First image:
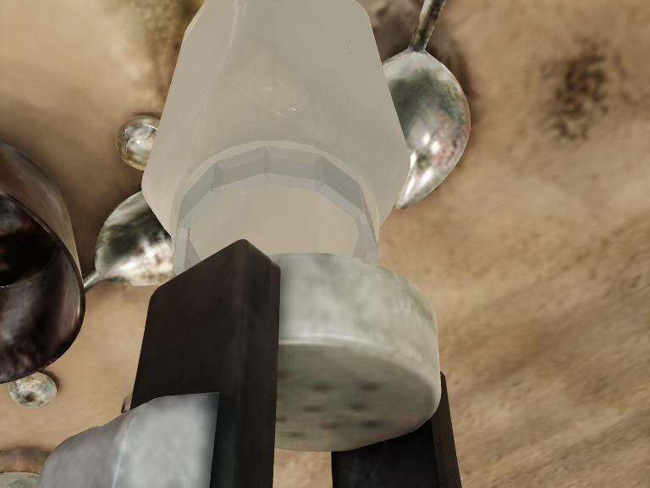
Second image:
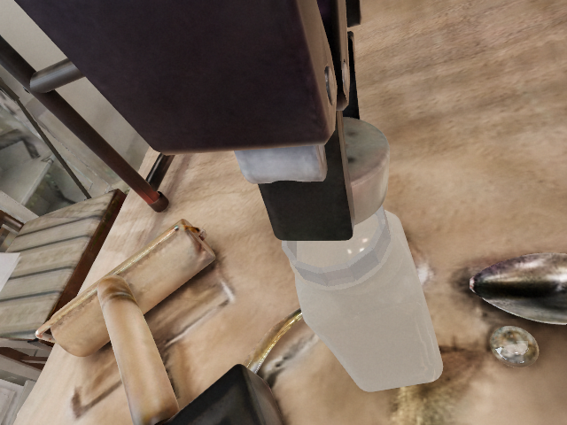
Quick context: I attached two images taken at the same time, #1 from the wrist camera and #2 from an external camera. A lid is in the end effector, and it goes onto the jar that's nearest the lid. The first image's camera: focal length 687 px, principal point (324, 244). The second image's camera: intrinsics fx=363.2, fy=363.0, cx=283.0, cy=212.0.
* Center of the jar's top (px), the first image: (276, 260)
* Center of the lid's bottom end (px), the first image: (314, 319)
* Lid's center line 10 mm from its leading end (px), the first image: (311, 373)
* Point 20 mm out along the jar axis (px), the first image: (275, 345)
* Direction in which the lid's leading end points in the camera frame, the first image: [0.04, -0.79, 0.61]
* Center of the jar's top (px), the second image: (329, 225)
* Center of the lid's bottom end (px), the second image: (323, 188)
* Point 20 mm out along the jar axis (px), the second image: (307, 184)
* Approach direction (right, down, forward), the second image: [0.40, 0.61, 0.68]
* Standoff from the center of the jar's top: 7.6 mm
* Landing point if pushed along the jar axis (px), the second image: (331, 203)
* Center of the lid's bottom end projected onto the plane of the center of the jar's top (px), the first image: (312, 289)

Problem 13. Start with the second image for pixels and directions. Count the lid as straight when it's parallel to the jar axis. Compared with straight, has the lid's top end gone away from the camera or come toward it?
Away

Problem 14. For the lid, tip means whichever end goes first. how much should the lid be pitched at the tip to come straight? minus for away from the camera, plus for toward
-2°

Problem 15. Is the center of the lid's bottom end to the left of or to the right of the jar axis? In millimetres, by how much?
3.7 mm right

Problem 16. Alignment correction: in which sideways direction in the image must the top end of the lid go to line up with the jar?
Left

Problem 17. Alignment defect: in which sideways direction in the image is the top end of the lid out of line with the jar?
Right

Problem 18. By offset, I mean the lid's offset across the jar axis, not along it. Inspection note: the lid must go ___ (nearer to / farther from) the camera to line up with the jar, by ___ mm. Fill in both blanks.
Nearer to, 8.5 mm

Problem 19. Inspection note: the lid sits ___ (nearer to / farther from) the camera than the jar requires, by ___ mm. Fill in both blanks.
Farther from, 8.5 mm

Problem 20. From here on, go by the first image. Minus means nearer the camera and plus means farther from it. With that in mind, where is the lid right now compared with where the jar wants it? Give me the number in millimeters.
+6.8 mm

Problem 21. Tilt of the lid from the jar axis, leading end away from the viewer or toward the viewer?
Toward

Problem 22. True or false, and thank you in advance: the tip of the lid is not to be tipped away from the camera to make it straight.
False
